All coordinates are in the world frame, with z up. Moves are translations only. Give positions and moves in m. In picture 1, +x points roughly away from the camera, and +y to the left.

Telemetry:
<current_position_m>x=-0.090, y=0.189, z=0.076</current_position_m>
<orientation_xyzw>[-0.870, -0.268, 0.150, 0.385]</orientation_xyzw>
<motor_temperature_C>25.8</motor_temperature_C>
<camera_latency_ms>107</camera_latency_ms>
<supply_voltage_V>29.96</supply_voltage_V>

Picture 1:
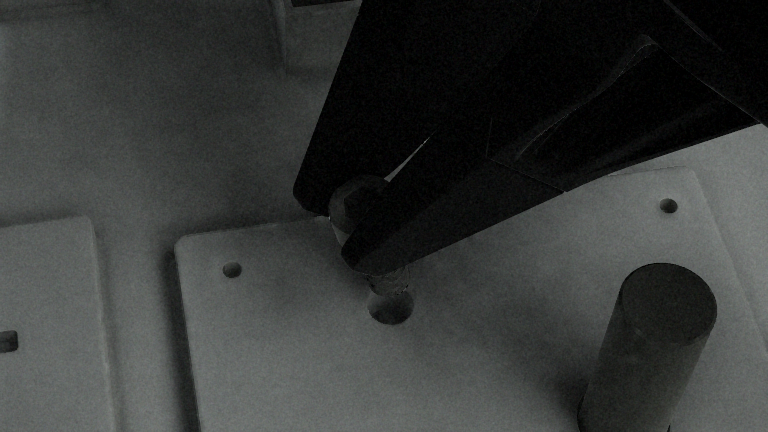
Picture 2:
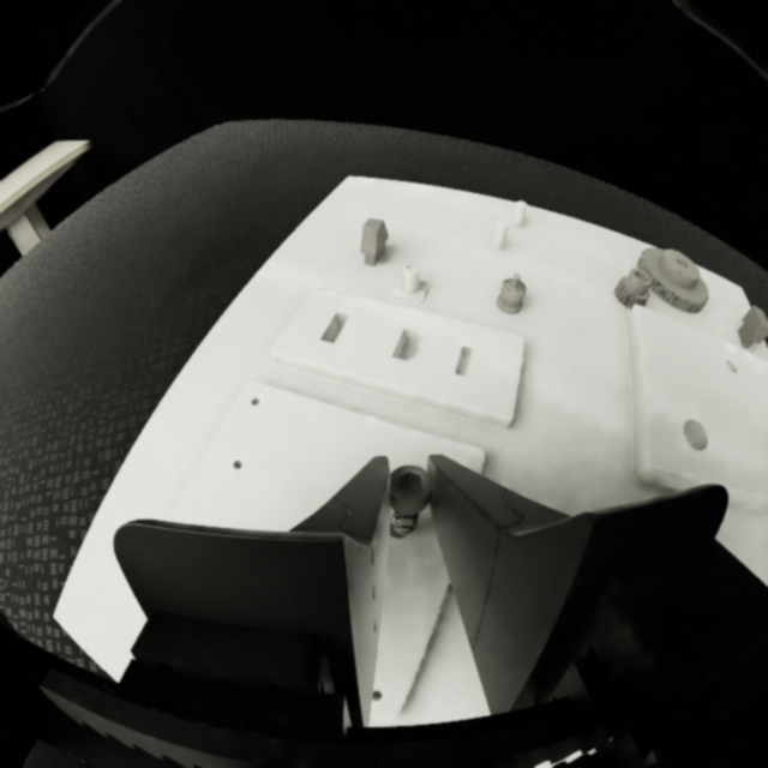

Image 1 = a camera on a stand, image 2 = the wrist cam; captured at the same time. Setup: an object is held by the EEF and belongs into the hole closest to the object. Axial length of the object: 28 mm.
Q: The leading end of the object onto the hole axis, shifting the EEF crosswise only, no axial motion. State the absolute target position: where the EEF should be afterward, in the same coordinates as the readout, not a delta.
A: x=-0.092, y=0.189, z=0.076

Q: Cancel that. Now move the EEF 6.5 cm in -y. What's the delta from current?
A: x=0.000, y=-0.065, z=0.000
